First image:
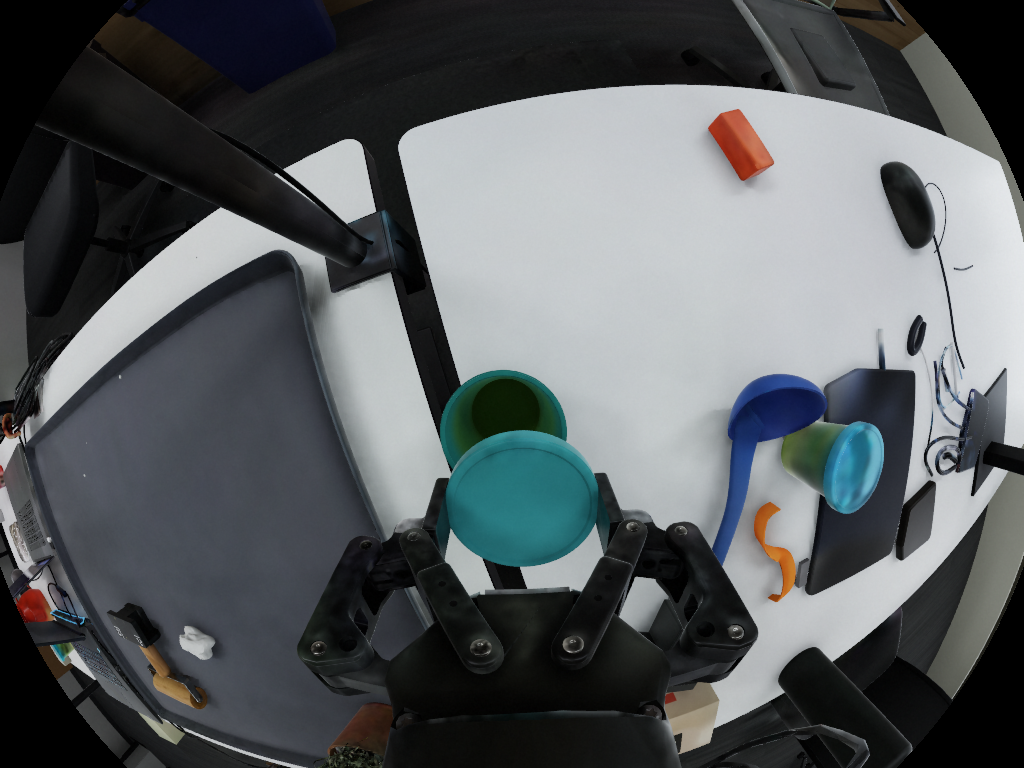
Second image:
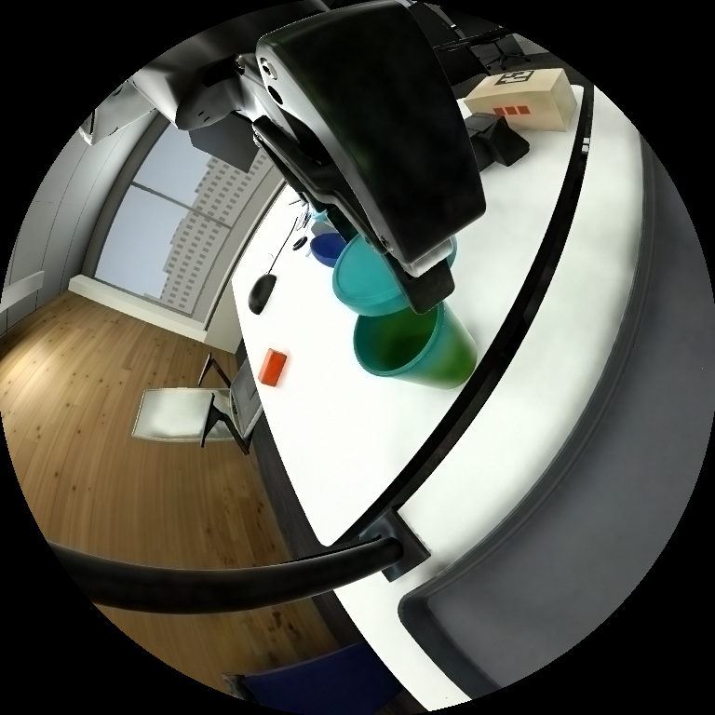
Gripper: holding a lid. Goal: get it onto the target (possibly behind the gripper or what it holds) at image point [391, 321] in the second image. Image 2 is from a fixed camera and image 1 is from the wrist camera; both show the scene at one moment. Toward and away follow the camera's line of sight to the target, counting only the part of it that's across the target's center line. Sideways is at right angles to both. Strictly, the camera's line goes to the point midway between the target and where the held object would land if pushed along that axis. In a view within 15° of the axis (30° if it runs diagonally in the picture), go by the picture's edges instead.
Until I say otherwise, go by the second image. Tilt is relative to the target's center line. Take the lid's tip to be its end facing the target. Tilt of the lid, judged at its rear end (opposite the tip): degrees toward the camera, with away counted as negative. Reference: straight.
1.8°

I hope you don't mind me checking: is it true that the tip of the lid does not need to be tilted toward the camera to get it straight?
No

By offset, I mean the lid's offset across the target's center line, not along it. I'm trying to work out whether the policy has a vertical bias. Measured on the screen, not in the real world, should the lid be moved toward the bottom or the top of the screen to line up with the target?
Bottom

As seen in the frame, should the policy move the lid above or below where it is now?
Below

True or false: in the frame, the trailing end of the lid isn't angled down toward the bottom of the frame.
True
